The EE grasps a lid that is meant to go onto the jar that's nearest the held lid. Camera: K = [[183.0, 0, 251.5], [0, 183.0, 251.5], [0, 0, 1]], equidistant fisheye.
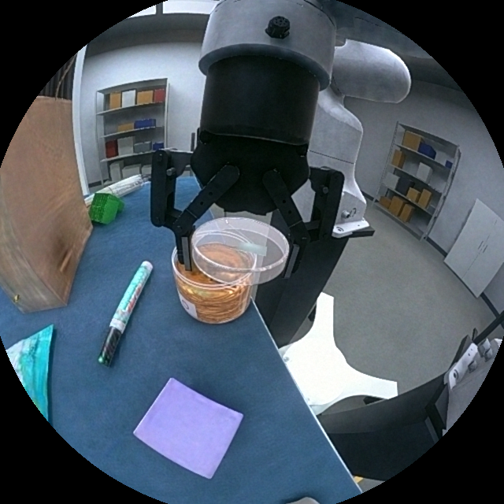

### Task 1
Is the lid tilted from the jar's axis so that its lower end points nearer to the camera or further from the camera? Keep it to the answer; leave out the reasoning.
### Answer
nearer

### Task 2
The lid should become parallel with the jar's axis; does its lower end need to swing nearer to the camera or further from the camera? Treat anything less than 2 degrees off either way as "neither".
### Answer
further

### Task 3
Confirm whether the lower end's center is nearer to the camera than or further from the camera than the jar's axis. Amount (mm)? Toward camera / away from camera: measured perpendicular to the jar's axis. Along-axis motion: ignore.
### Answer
6.4 mm nearer

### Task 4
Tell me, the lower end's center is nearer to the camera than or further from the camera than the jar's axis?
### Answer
nearer

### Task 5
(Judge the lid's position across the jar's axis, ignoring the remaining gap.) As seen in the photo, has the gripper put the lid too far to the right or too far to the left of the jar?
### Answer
It has put it too far to the right.

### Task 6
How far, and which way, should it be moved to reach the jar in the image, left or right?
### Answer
23.0 mm left
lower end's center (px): [239, 251]
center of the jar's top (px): [214, 252]
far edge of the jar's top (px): [216, 229]
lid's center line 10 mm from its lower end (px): [240, 242]
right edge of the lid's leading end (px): [284, 254]
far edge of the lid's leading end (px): [238, 229]
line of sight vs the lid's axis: 54.3 degrees
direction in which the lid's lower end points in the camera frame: [-0.13, 0.81, 0.58]
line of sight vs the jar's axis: 50.8 degrees
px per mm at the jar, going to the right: 1.1
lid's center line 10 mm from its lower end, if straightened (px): [240, 242]
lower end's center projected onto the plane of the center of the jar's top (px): [238, 258]
